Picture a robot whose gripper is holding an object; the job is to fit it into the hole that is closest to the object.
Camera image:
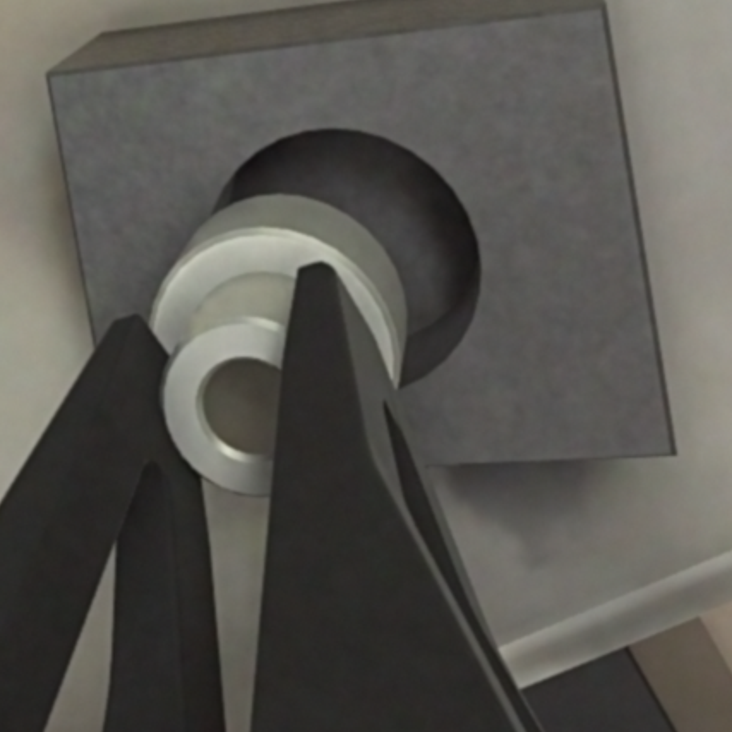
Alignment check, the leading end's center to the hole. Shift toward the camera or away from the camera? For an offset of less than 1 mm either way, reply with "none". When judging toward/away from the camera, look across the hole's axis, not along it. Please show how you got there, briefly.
Leading end at (287, 310), hole at (340, 263)
Gap along the axis ≈ 2.0 mm
Pushed straight in, it lands at (289, 303)
Its miss has a component of 56.8 px away from the camera
Scale that way ≈ 7.61 px/mm
Offset = 56.8 / 7.61 = 7.5 mm
Answer: toward
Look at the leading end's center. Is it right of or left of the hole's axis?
left
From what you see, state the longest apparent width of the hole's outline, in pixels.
284 px
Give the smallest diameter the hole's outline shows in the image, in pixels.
259 px
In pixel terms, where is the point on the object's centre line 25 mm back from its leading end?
(251, 405)
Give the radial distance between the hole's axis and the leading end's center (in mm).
8.6 mm
